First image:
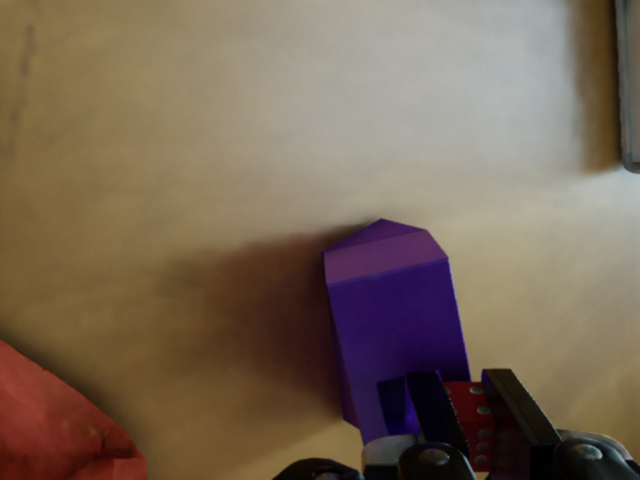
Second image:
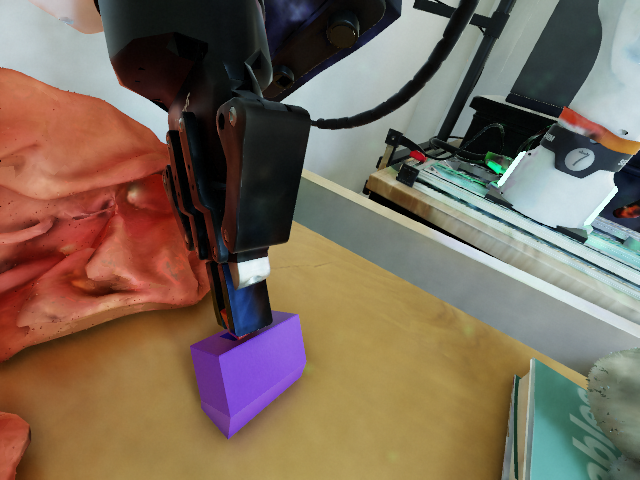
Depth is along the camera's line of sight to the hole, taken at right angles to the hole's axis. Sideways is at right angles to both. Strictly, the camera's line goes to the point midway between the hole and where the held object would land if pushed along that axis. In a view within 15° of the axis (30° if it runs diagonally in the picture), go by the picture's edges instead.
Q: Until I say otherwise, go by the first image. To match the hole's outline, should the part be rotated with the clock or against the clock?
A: against
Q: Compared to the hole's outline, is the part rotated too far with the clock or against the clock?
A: with
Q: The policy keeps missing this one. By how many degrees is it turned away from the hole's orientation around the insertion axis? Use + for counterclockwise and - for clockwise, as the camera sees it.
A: -13°
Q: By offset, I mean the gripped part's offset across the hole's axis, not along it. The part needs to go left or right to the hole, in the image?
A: Left
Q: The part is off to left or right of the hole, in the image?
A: Right
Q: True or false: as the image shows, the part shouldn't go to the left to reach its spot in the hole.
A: False
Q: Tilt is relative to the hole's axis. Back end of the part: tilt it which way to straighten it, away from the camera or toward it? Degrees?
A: Toward the camera, 11°
